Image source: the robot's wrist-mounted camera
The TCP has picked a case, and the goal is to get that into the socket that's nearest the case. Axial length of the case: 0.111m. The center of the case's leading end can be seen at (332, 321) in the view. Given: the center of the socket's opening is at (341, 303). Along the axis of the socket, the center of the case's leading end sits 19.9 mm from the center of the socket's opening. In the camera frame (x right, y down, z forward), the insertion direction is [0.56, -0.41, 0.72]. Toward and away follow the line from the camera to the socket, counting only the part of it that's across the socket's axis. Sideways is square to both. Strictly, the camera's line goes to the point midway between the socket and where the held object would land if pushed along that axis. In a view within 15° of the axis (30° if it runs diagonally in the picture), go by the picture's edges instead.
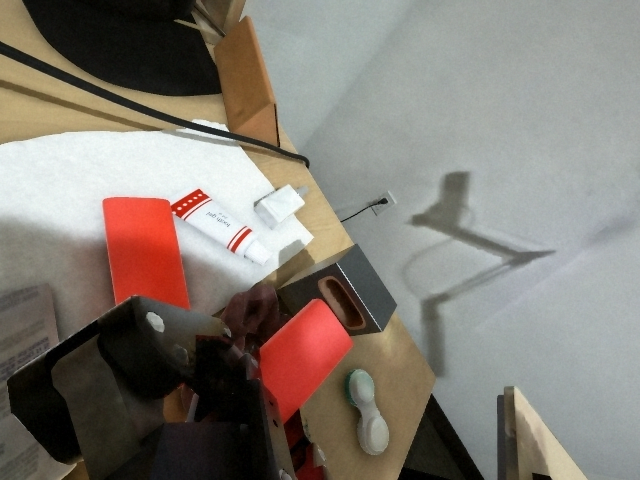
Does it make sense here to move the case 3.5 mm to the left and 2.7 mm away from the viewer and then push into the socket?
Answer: No. Swing the case's tail end 4.6° to the right and 15.2° toward the viewer, pivoting on its leading end. Then make that move, and slide it straight in.
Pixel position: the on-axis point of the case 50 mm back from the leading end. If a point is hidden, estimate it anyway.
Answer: (277, 379)
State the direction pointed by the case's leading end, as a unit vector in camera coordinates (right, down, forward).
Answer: [0.69, -0.52, 0.51]
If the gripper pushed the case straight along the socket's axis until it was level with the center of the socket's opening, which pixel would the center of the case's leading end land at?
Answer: (346, 305)
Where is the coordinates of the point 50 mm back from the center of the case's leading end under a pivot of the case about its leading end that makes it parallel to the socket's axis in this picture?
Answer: (285, 380)
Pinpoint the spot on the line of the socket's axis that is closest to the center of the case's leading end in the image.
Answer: (327, 320)
